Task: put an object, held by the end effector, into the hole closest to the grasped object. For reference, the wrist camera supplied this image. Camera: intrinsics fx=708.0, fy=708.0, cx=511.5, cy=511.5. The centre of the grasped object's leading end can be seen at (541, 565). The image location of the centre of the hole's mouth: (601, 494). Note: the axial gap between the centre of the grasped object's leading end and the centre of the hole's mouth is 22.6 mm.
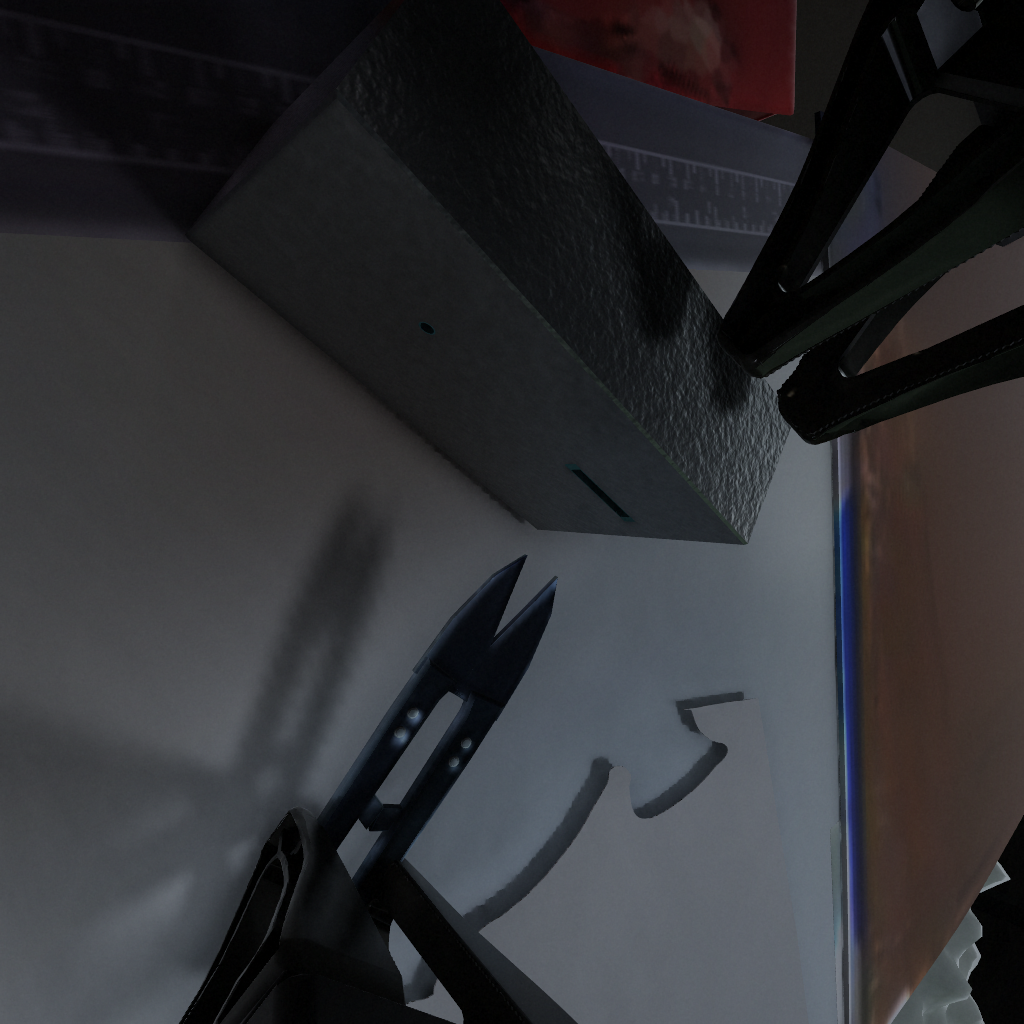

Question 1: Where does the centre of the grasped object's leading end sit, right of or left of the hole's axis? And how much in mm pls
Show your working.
Leading end at (541, 565), hole at (601, 494)
Gap along the axis ≈ 22.6 mm
Pushed straight in, it lands at (578, 486)
Its miss has a component of 23.4 px left
Scale that way ≈ 4.05 px/mm
Offset = 23.4 / 4.05 = 5.8 mm
Answer: 5.8 mm left
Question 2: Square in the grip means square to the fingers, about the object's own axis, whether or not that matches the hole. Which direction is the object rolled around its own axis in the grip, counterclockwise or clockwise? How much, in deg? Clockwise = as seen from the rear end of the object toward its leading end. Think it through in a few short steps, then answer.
Across its leading end, its midline runs from (523, 553) to (558, 577)
Square in the fingers, that would run from (524, 553) to (558, 577)
So it's rolled about 1° counterclockwise
Answer: 1° counterclockwise
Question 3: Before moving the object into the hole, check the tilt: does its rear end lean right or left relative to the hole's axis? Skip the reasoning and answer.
Left
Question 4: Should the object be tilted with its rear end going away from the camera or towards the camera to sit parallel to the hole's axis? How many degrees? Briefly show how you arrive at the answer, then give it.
If it were straight, the object would be seen about 74° from end-on
It's seen about 86° from end-on
Its rear end leans 86 - 74 = 12° away from the camera, so its leading end points towards the camera
Answer: 12° towards
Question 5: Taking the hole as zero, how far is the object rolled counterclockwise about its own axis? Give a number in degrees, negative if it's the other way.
13
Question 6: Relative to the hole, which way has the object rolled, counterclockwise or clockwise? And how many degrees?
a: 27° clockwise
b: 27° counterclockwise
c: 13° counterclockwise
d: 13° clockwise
c
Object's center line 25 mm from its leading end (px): (483, 654)
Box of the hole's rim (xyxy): [570, 469, 629, 517]
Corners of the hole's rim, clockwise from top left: (570, 469), (580, 469), (629, 517), (620, 516)
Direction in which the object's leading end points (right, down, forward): [0.55, -0.83, 0.11]
